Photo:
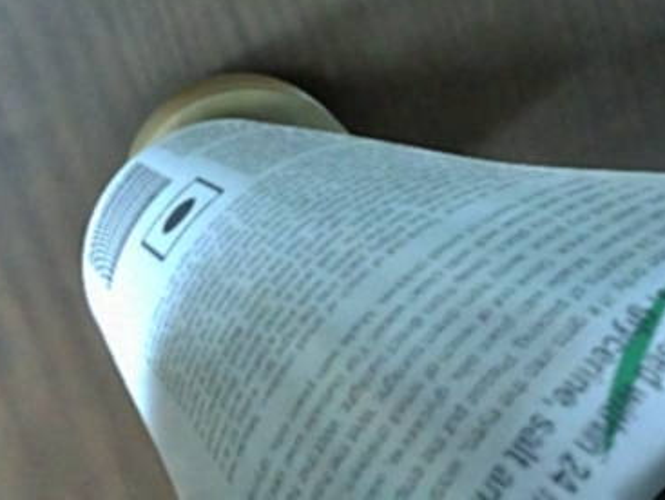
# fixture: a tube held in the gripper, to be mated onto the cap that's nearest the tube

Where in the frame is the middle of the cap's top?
x=251, y=206
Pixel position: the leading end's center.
x=223, y=249
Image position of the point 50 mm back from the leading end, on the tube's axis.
x=313, y=301
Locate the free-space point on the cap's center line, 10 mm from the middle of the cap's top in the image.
x=257, y=220
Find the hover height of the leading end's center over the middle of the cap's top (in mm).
10.9 mm
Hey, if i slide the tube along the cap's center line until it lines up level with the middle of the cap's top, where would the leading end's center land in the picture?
x=218, y=232
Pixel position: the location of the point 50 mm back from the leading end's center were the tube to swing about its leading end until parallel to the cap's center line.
x=253, y=354
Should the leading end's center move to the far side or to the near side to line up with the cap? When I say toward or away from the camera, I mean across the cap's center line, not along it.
near side
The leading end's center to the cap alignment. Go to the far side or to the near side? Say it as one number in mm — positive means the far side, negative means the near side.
-2.7
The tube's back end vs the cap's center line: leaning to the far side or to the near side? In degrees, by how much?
near side, 5°
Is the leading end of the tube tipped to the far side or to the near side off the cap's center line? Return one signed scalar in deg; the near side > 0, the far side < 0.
-5
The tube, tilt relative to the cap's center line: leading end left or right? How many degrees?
left, 12°
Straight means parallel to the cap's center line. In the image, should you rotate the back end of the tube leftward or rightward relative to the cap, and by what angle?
Leftward, 12°
